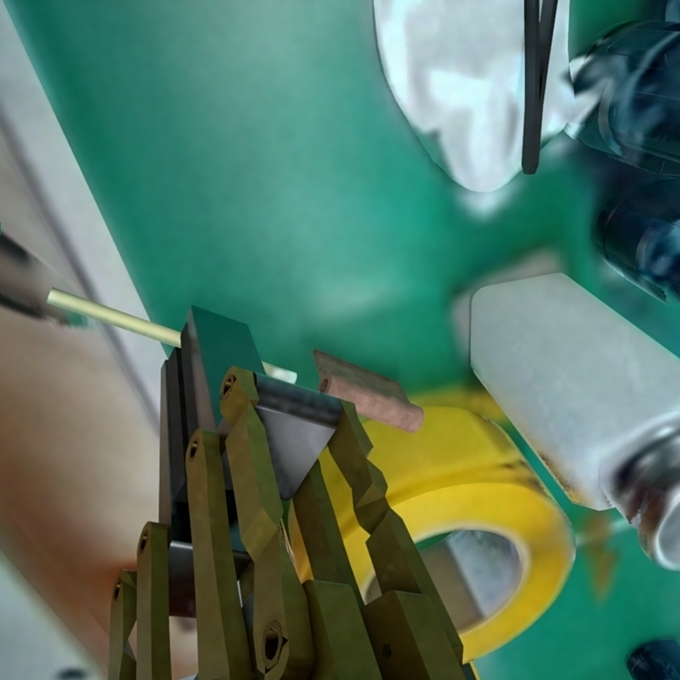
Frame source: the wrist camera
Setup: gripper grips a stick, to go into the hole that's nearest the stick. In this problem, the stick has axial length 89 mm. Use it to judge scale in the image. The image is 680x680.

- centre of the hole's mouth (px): (324,385)
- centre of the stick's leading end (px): (293,379)
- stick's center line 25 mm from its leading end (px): (233,358)
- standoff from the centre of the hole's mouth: 14 mm
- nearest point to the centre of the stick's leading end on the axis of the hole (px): (293,374)
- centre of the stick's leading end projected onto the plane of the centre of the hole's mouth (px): (325,391)

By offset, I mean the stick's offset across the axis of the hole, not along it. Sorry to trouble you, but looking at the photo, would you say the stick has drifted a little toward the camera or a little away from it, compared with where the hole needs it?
toward

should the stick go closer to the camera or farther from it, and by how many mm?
farther from the camera, 3 mm

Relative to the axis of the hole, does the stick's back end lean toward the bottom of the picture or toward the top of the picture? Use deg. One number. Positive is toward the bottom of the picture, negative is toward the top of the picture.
1.0

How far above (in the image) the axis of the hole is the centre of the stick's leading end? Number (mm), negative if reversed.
-2

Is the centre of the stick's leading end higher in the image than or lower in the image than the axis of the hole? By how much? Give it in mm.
lower, 2 mm
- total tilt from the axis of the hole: 1.0°
